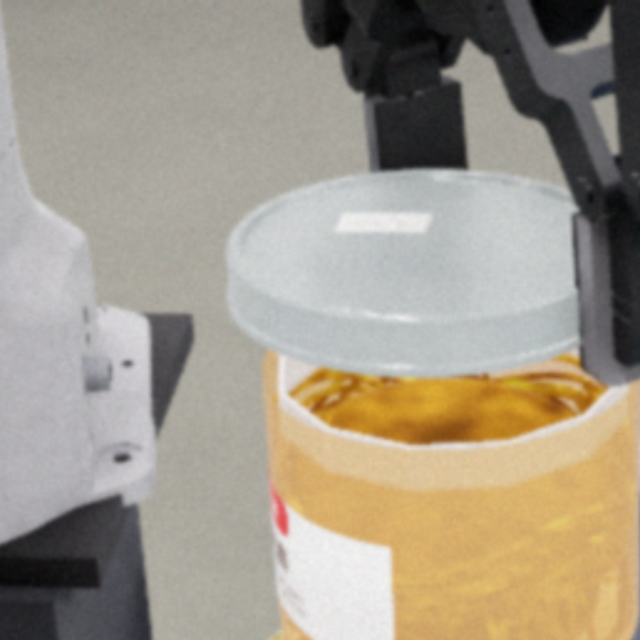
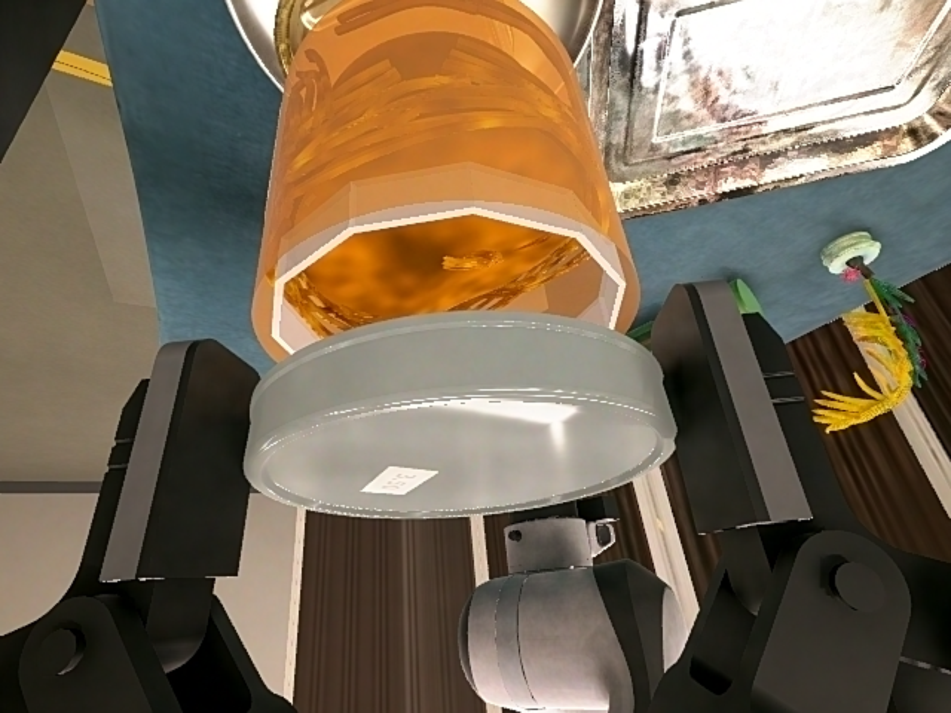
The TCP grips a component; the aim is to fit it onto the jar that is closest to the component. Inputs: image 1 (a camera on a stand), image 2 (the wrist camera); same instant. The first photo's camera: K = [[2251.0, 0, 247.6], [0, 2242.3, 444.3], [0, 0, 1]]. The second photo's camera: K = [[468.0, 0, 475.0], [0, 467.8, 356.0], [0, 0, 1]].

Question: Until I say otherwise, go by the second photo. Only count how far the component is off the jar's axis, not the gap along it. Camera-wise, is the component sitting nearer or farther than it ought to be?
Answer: farther

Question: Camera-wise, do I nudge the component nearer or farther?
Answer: nearer

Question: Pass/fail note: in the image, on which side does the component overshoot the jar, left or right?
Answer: Right

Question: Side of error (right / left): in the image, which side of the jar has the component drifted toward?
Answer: Right

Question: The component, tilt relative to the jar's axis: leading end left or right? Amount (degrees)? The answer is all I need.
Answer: right, 1°

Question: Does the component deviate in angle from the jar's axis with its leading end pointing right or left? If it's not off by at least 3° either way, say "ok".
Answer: ok

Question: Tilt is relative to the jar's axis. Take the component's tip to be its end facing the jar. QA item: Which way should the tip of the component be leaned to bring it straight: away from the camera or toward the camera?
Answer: The tip should be leaned 2° toward the camera.

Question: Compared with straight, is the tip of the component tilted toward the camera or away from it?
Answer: The tip is tilted 2° away from the camera.
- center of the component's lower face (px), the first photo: [425, 293]
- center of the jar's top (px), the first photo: [449, 363]
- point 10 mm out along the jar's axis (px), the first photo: [448, 322]
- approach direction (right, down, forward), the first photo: [0.07, 0.87, 0.48]
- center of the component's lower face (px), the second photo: [462, 420]
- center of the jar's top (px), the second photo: [452, 334]
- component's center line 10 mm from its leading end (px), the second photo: [465, 464]
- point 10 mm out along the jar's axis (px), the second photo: [455, 374]
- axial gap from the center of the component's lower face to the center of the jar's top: 19 mm
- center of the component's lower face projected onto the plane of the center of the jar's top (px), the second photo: [456, 346]
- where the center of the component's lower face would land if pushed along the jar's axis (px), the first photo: [427, 370]
